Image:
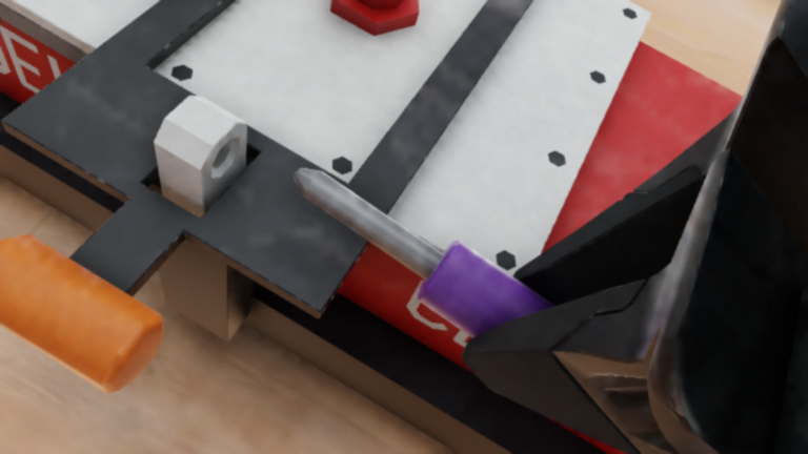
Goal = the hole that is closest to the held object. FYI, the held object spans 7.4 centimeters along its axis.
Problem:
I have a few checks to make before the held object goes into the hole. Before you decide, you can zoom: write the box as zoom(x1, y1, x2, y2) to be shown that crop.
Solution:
zoom(150, 0, 430, 280)
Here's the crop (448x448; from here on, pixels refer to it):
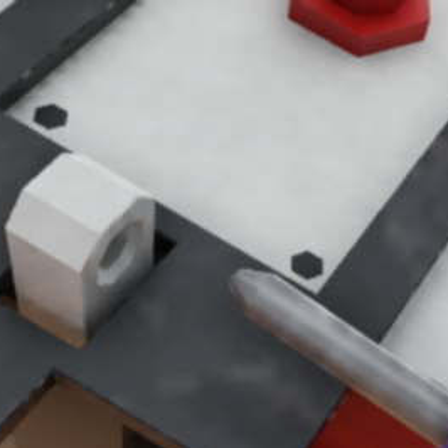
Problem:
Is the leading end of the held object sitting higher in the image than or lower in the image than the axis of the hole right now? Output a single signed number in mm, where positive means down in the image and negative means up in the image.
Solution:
-4.8
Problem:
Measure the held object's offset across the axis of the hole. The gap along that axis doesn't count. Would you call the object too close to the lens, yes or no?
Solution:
Yes
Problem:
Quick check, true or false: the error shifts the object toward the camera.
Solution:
True
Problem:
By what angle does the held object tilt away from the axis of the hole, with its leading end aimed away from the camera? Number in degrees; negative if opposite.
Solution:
-3.5
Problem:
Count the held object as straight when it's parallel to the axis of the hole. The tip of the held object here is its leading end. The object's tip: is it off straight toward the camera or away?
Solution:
Toward, by 3.5°.
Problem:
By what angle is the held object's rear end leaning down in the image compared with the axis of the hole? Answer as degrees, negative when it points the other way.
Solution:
+3.8
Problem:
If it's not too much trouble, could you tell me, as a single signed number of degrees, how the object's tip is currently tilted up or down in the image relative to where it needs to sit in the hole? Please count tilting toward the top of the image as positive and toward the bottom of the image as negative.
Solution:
+3.8°
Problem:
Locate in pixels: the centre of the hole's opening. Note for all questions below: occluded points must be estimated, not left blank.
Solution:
x=120, y=252
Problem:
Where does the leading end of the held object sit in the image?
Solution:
x=234, y=276
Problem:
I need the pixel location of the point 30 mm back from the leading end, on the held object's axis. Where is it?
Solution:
x=428, y=409
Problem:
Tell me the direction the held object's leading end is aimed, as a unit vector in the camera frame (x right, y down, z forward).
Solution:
[-0.83, -0.56, 0.00]
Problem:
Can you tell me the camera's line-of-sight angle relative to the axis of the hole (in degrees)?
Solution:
69.8 degrees
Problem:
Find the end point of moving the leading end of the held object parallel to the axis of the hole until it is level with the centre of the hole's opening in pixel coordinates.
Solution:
x=123, y=211
